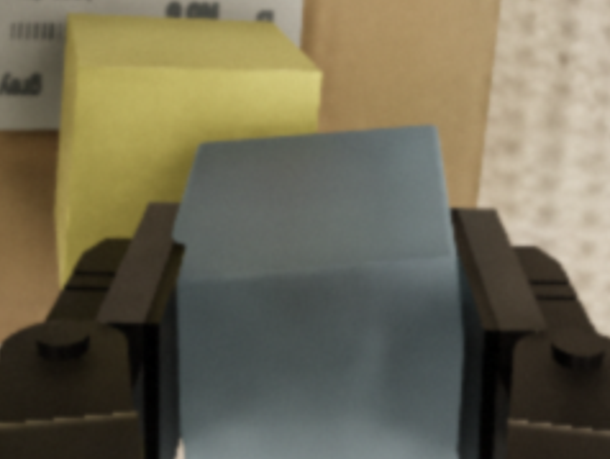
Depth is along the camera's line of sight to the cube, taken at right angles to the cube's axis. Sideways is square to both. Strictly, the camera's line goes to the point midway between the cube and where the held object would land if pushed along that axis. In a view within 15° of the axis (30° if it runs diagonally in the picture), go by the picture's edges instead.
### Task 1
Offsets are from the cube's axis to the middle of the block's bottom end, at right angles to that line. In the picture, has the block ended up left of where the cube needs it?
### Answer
No

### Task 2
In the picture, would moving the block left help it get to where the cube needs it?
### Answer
Yes

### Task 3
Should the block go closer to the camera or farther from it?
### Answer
Closer

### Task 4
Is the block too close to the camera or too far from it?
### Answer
Too far

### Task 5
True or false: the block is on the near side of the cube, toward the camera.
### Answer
False

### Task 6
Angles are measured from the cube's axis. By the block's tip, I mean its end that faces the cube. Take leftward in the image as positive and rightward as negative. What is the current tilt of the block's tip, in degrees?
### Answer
-17°

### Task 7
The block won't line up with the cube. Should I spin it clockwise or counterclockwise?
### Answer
Spin it 12° clockwise.

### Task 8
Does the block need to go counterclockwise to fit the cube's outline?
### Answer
No

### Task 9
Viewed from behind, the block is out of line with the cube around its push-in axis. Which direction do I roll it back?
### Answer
Clockwise

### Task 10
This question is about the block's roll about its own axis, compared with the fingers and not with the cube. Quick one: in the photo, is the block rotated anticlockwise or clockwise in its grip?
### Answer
It's rotated anticlockwise in its grip.

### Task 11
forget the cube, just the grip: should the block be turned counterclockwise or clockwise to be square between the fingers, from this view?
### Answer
clockwise

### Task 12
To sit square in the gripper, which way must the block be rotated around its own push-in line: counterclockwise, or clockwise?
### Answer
It must be rotated clockwise, by 7 degrees.
